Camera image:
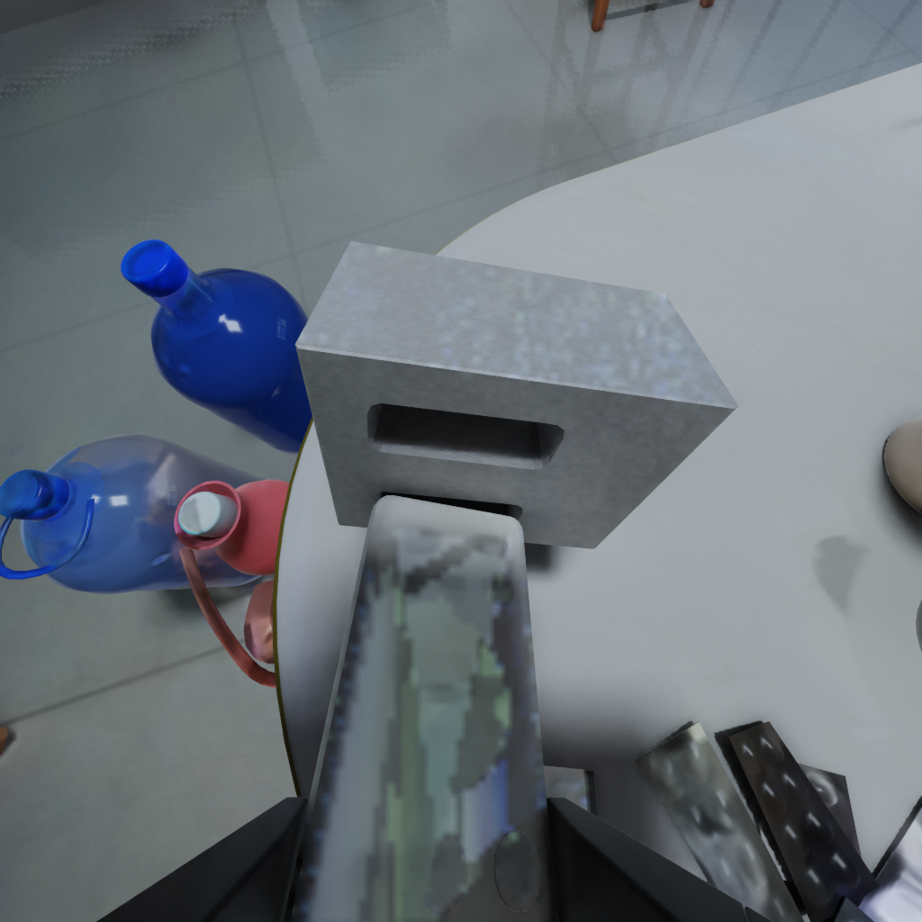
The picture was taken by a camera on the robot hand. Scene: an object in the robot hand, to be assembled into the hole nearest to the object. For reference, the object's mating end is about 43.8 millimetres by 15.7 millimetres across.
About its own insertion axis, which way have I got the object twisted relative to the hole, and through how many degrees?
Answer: Clockwise, through 7.5 degrees.
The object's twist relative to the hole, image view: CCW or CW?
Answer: CW
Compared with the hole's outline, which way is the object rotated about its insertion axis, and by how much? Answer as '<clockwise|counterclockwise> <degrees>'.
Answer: clockwise 7.5
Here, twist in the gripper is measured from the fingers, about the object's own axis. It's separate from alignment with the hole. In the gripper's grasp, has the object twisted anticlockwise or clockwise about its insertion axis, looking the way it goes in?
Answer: Clockwise
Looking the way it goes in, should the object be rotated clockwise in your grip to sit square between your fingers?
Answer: No
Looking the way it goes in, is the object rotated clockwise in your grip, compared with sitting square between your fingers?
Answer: Yes
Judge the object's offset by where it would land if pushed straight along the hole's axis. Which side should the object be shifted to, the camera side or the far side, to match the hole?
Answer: The far side, 2.3 mm.
